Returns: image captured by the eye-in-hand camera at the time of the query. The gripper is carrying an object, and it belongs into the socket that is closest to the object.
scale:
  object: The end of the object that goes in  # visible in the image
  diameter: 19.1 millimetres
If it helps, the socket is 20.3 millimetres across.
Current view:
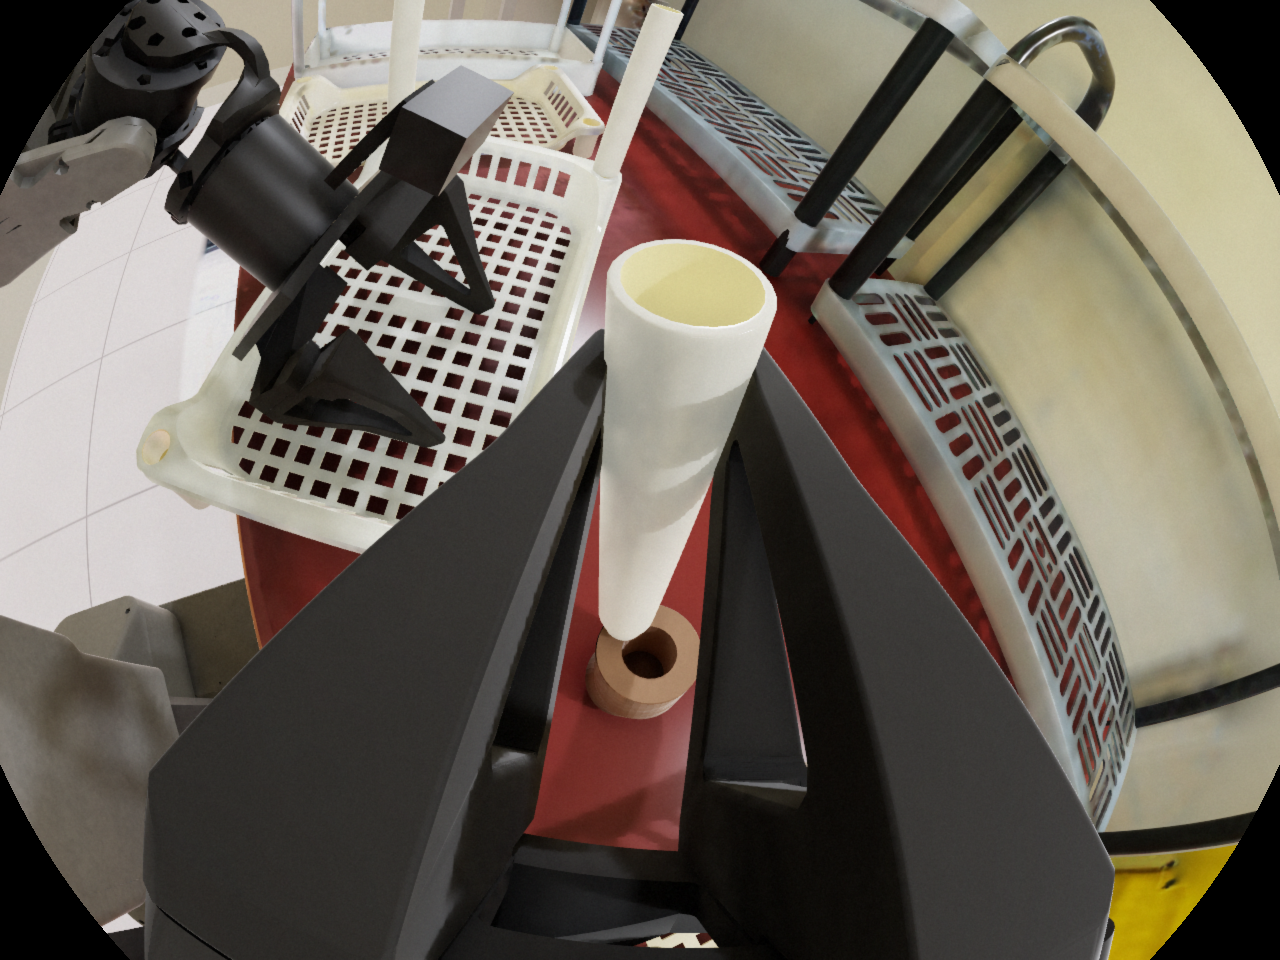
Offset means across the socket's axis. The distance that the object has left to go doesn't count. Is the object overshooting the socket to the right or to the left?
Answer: left

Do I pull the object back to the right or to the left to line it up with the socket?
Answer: right

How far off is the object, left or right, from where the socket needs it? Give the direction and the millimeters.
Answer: 12.2 mm left

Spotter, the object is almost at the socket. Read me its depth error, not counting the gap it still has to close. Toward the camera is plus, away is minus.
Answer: -7.9 mm

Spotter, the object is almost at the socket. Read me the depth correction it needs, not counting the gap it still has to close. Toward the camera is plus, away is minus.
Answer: +7.9 mm

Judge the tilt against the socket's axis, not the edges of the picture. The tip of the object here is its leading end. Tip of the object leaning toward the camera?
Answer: No

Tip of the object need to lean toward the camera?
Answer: Yes
